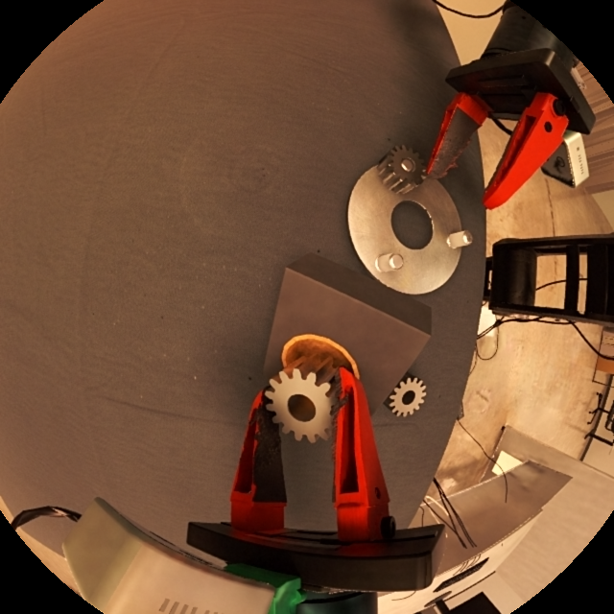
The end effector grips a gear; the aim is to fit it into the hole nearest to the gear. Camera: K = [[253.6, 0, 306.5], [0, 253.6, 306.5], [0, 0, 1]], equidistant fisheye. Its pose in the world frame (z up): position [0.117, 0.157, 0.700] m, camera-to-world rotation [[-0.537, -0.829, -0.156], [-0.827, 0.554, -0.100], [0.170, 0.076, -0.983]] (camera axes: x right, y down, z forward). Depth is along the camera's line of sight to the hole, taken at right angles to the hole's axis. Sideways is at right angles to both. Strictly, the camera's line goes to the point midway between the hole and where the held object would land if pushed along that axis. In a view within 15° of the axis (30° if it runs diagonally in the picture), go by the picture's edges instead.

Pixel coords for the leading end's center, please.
(319, 388)
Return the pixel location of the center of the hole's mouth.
(318, 370)
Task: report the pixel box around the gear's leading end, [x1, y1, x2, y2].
[287, 353, 355, 419]
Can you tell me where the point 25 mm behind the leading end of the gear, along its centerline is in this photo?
(301, 407)
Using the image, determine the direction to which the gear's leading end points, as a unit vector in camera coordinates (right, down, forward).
[0.40, -0.10, 0.91]
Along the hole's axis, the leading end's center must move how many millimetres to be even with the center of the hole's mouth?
8 mm
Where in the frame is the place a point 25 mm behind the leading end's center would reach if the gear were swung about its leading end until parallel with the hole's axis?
(300, 419)
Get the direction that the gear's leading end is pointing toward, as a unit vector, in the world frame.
[-0.27, -0.48, -0.83]
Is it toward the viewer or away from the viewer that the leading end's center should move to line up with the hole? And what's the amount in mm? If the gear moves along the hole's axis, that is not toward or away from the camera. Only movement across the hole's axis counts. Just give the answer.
toward, 4 mm
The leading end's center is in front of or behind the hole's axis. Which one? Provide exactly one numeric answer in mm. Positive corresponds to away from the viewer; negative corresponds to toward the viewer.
4
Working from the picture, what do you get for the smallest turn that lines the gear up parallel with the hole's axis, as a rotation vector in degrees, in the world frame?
[-11, -12, 10]
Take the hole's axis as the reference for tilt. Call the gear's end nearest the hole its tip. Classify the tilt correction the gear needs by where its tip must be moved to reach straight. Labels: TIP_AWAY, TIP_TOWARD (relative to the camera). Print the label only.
TIP_TOWARD
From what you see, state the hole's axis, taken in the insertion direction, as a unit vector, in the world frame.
[0.00, -0.66, -0.75]
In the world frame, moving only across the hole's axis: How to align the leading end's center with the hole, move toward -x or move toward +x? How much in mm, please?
+x, 7 mm
